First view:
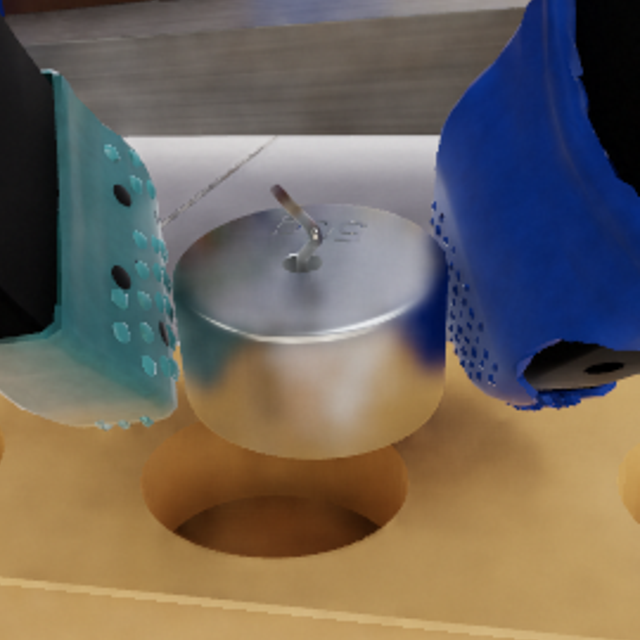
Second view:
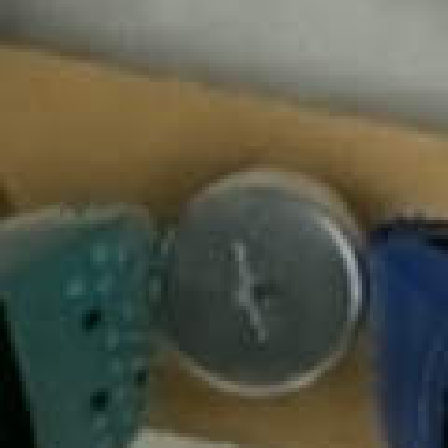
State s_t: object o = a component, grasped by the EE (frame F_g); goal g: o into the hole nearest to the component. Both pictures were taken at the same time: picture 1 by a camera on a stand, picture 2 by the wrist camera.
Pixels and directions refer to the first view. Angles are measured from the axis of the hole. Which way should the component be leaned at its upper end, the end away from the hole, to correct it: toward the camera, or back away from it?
Back away from it
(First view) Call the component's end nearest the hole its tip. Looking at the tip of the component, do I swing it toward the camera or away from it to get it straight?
Toward
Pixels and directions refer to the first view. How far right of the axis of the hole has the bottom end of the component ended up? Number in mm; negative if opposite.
4.7
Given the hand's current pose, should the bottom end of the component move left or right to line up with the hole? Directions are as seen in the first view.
left
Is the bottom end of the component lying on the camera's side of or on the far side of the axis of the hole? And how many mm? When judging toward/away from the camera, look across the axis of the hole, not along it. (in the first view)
6.6 mm to the far side
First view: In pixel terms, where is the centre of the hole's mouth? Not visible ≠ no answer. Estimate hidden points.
(268, 475)
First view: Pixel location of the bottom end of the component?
(309, 383)
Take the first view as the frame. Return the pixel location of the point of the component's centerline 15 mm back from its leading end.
(302, 260)
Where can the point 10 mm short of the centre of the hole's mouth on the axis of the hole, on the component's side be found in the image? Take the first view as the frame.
(260, 393)
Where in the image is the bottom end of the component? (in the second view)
(270, 264)
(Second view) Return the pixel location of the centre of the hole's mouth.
(237, 305)
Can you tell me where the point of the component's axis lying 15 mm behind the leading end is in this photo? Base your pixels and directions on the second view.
(256, 292)
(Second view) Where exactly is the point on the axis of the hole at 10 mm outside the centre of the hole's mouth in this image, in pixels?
(226, 316)
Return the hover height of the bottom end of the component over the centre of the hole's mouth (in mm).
6.7
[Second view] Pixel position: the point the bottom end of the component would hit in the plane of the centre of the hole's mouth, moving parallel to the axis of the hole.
(275, 259)
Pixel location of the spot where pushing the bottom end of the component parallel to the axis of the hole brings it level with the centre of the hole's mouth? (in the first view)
(313, 437)
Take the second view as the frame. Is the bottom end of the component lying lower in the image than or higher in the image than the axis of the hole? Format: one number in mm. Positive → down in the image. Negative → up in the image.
-6.2
